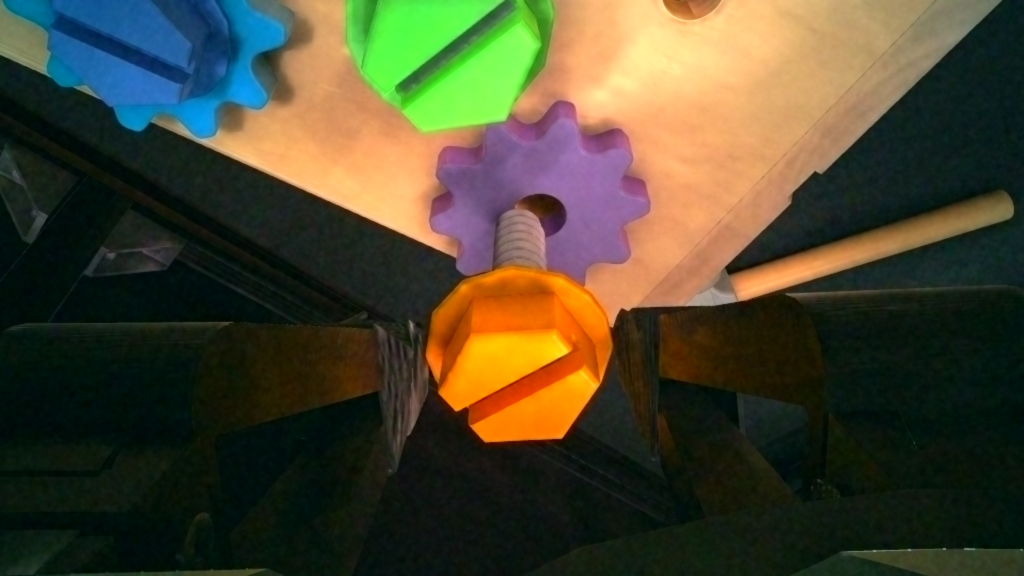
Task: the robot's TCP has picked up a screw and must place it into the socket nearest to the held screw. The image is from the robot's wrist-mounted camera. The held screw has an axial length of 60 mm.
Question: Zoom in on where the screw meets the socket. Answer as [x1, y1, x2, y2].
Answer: [370, 170, 650, 450]
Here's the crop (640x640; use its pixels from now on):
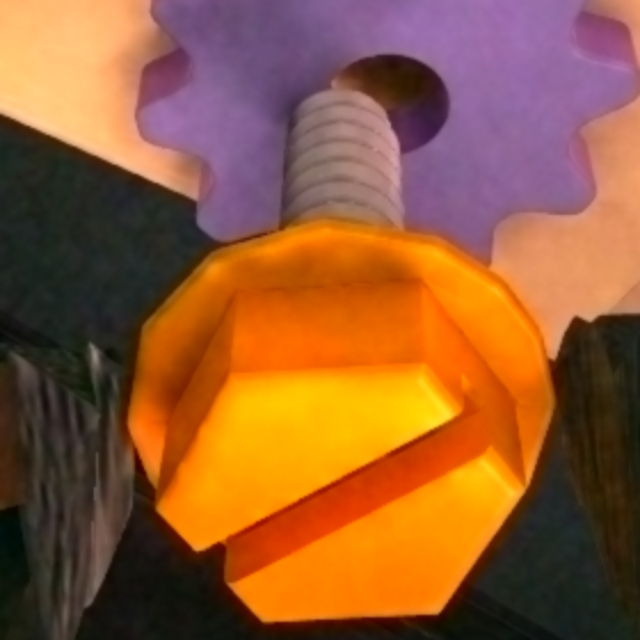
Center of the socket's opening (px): [386, 107]
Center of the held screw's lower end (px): [338, 132]
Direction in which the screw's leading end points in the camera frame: [0.01, -0.52, 0.85]
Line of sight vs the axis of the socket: 36 degrees
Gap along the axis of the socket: 4.3 mm
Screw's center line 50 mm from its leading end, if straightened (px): [345, 500]
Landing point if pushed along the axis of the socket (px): [338, 107]
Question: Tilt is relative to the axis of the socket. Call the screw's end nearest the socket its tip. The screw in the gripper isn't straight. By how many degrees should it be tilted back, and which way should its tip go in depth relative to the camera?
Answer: 10°, tip toward the camera
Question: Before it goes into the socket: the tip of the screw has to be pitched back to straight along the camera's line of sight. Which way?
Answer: Toward the lens
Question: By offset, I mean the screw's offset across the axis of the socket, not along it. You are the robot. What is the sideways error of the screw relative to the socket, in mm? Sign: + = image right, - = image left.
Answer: -5.1 mm
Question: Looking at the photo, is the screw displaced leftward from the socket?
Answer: Yes
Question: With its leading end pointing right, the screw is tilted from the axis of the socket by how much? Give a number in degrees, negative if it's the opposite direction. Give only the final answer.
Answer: 1
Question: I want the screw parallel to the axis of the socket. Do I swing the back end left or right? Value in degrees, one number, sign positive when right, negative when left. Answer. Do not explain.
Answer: 1
